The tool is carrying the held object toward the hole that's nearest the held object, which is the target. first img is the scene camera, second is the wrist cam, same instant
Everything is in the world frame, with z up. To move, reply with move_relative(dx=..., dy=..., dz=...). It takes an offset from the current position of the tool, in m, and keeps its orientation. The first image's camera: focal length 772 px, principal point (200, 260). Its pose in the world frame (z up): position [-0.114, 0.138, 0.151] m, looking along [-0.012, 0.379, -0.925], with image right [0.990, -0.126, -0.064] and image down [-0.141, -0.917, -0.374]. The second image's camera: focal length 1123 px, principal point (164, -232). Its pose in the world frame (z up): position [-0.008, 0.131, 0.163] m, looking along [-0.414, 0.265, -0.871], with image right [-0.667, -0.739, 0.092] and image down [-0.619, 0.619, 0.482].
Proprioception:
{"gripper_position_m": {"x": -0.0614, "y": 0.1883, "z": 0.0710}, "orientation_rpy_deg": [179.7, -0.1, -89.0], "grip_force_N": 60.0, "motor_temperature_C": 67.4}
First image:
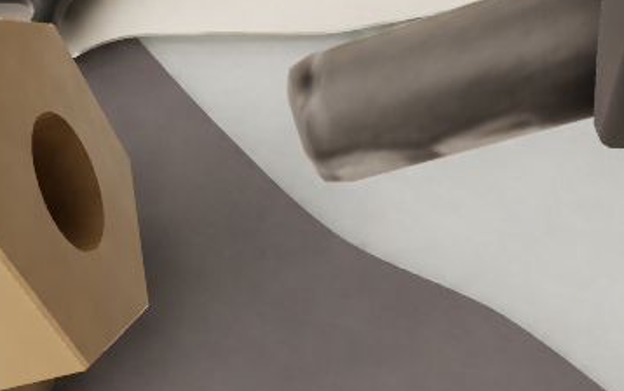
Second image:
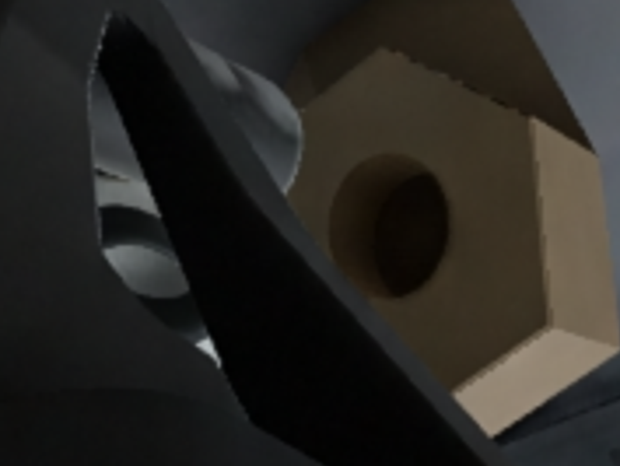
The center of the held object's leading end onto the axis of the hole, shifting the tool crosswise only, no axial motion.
move_relative(dx=-0.0008, dy=0.0004, dz=0.0027)
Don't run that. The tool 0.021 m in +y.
move_relative(dx=0.0000, dy=0.0210, dz=0.0000)
